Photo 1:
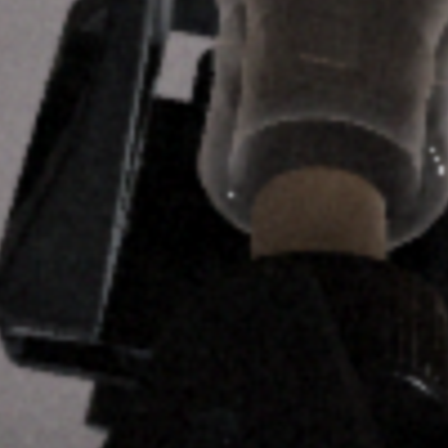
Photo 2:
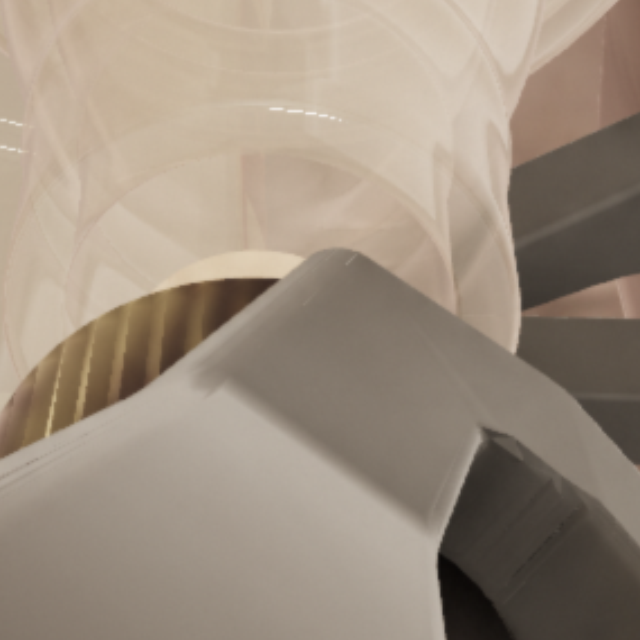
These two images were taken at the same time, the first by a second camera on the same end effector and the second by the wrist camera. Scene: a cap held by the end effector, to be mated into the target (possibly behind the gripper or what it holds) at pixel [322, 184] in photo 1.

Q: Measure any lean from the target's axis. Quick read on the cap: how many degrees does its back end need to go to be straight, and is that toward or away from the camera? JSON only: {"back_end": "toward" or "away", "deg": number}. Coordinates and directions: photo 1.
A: {"back_end": "toward", "deg": 2}
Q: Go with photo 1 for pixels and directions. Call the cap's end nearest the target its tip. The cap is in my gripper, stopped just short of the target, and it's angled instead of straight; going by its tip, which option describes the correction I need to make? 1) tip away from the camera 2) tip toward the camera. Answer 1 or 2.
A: 1
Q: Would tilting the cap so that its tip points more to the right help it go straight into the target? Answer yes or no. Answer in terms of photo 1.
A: yes
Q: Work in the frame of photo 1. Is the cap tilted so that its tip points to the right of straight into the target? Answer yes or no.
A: no
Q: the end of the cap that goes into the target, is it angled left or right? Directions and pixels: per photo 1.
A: left
